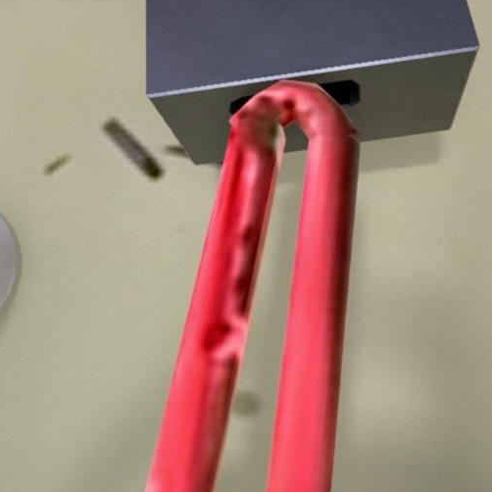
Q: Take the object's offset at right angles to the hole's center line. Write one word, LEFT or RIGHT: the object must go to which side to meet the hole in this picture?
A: LEFT
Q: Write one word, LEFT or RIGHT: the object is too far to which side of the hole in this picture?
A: RIGHT
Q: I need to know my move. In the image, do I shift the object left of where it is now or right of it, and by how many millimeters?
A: Left of it, 1.5 mm
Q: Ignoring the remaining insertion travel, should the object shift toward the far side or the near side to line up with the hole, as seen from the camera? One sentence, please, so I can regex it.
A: It should shift toward the far side.
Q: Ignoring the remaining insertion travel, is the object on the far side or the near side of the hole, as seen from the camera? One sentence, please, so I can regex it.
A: It is on the near side.
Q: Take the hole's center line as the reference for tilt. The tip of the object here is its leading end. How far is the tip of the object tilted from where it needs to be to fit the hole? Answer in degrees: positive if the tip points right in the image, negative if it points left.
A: +15°
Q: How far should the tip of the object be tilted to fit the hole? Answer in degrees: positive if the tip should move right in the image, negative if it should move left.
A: -15°
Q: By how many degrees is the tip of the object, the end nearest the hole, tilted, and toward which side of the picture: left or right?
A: 15° to the right
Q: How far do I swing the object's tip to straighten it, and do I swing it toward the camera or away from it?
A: 2°, away from the camera
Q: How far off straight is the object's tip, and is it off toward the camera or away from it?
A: 2°, toward the camera
